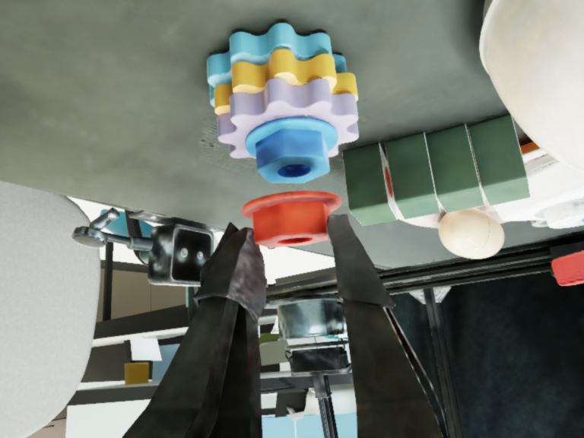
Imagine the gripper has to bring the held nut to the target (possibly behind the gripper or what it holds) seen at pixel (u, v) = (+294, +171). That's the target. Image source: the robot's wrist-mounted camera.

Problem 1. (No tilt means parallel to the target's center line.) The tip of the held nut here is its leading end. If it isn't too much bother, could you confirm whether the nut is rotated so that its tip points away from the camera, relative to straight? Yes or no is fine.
No

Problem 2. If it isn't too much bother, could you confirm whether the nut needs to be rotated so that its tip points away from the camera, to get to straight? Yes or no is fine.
Yes

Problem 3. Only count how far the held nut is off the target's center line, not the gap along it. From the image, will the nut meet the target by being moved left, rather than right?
No

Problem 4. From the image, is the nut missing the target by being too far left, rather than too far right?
Yes

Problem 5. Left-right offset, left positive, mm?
2.1 mm

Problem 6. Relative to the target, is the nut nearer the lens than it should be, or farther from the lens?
Nearer
